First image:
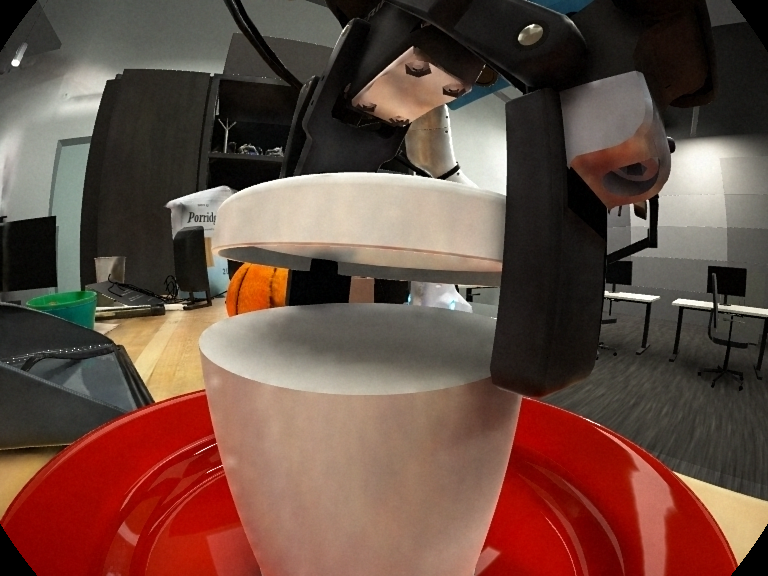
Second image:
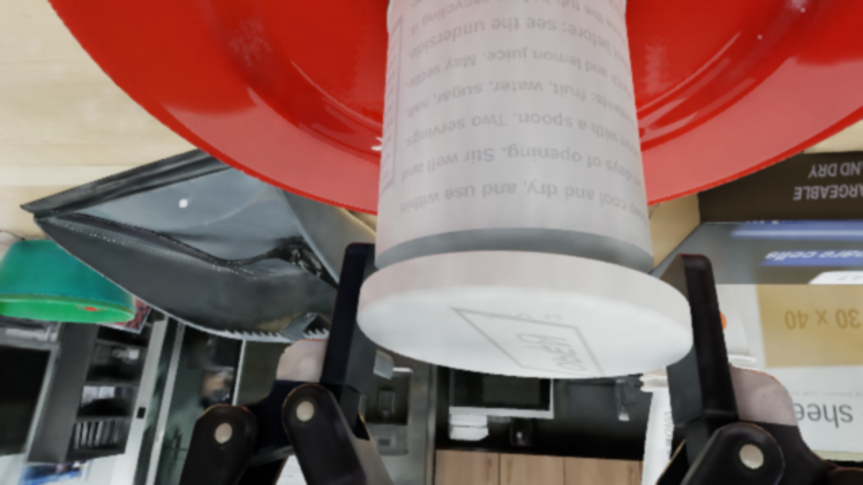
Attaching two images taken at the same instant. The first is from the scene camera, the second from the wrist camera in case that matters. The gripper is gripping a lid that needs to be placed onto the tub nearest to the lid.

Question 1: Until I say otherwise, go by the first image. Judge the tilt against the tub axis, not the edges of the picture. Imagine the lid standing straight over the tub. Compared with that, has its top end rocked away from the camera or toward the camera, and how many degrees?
Away from the camera, 6.7 degrees.
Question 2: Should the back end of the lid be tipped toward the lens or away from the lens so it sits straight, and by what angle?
Toward the lens, 6.7°
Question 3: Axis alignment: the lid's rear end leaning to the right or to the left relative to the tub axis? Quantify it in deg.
Right, 4.1 deg
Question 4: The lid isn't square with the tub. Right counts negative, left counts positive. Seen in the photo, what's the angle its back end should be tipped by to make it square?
4.1°
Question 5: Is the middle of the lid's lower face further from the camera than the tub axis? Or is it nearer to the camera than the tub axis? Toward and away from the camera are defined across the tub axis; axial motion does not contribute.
Further
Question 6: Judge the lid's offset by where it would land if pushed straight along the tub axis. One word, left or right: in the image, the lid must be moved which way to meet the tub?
left
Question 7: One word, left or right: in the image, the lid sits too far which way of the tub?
right
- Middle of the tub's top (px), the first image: (363, 325)
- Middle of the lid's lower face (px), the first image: (390, 273)
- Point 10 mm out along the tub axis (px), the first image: (364, 282)
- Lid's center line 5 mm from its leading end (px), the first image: (392, 252)
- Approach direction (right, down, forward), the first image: [-0.02, 0.99, 0.10]
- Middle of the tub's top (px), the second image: (508, 273)
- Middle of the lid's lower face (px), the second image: (515, 312)
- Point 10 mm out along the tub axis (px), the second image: (508, 309)
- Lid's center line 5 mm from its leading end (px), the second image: (514, 331)
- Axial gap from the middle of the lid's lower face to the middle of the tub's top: 12.0 mm
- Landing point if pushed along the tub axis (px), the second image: (514, 267)
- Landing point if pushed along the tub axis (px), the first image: (389, 324)
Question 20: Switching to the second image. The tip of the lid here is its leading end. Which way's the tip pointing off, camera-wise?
Away from the camera.
